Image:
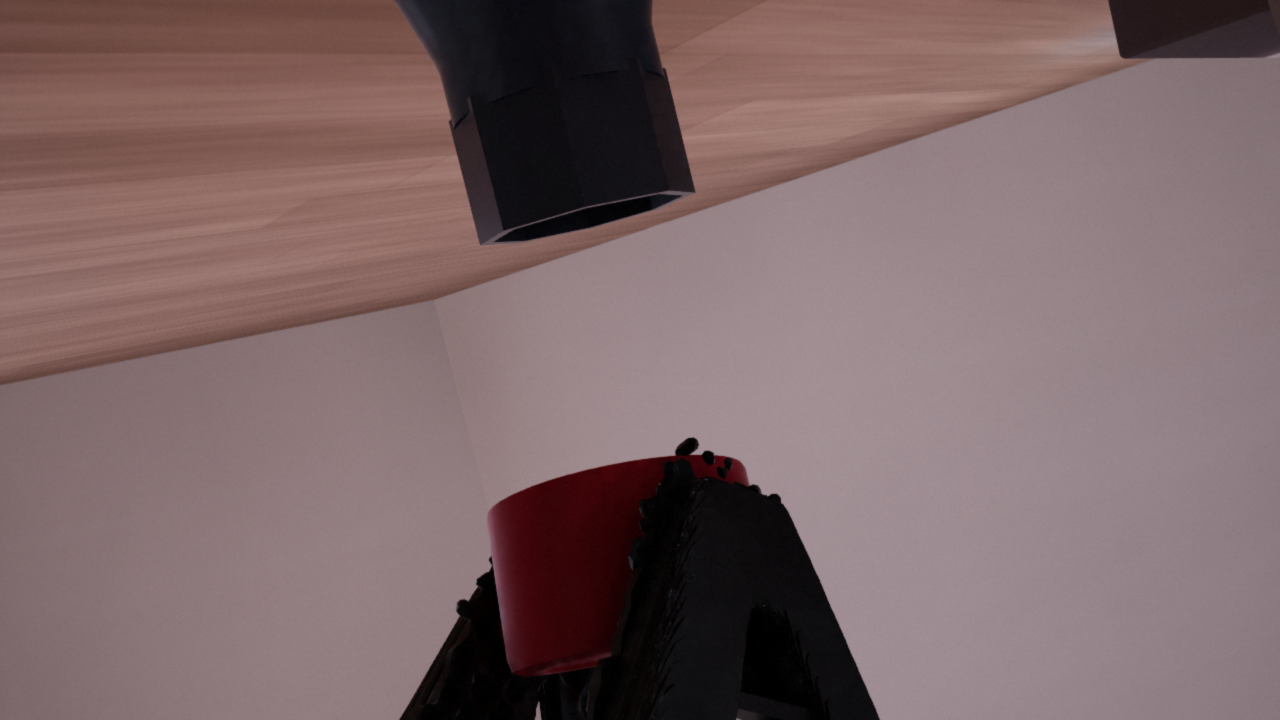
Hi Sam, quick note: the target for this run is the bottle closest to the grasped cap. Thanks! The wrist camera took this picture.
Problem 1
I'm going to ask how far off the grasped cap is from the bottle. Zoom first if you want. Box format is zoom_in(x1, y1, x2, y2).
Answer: zoom_in(240, 120, 840, 720)
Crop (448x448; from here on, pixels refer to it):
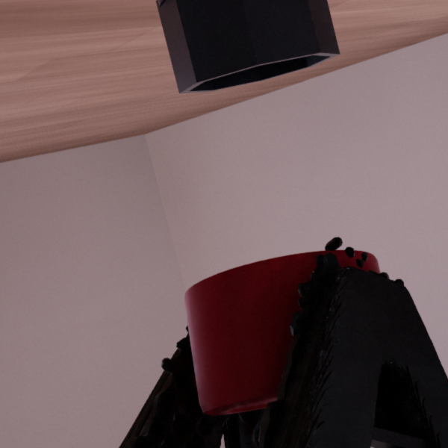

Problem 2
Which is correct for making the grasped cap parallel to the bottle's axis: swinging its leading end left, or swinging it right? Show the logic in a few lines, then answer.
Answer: Leading end at (281, 278)
10 mm back along its center line: (292, 338)
If it were straight, that would be at (295, 336)
The difference has a component of 2.9 px left
At about 6.19 px/mm, that's 2.9 / 6.19 = 0.5 mm
Its rear end leans asin(0.5 / 10) = 3° that way, so its leading end points right
So: Left

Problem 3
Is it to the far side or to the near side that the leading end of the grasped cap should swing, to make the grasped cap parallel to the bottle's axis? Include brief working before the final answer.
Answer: If it were straight, the grasped cap would be seen about 100° from end-on
It's seen about 78° from end-on
Its rear end leans 100 - 78 = 22° to the near side, so its leading end points to the far side
So: Near side

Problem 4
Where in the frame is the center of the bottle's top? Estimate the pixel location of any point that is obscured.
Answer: (259, 74)

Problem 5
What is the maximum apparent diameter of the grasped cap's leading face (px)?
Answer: 196 px

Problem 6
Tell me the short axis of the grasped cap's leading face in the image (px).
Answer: 40 px

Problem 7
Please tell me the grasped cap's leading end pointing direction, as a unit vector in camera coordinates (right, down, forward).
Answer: [-0.19, -0.93, 0.32]

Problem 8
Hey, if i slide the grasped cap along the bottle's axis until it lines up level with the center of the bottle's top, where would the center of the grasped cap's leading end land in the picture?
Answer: (232, 80)
